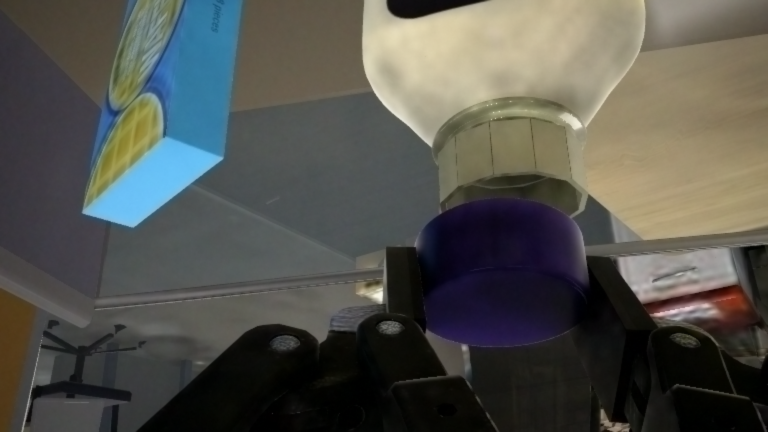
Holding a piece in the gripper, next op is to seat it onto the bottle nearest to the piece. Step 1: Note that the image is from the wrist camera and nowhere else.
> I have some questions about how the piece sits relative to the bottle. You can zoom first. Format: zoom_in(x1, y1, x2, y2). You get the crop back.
zoom_in(290, 30, 640, 380)
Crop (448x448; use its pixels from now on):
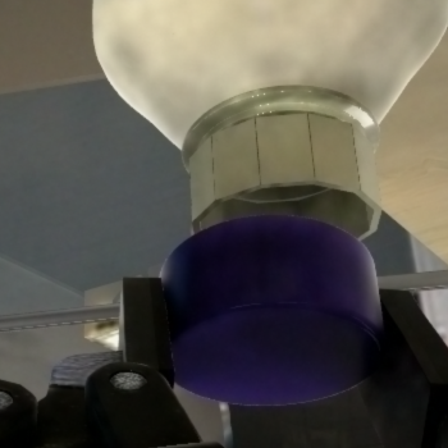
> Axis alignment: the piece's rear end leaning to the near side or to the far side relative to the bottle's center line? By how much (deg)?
8 deg to the near side
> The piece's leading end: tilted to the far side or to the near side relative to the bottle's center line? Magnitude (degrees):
8 deg to the far side
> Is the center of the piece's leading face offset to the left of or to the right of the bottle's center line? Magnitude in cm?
0.50 cm left
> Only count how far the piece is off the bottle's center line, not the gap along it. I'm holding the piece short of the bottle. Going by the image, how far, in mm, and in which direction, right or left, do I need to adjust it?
5.0 mm, right
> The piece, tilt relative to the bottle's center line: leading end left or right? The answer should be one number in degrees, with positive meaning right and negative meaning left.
0
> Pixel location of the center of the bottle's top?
[285, 226]
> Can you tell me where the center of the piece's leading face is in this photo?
[263, 277]
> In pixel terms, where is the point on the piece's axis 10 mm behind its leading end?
[267, 323]
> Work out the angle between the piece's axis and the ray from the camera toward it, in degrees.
59
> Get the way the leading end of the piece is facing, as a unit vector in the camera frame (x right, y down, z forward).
[0.02, -0.83, 0.56]
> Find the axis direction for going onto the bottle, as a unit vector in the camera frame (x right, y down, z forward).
[-0.01, -0.90, 0.43]
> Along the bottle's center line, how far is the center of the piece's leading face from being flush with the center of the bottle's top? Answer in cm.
1.03 cm
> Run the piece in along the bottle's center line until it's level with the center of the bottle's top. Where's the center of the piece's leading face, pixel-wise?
[259, 228]
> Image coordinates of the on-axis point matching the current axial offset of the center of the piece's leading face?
[290, 275]
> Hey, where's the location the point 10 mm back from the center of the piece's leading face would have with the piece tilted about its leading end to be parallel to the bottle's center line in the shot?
[267, 327]
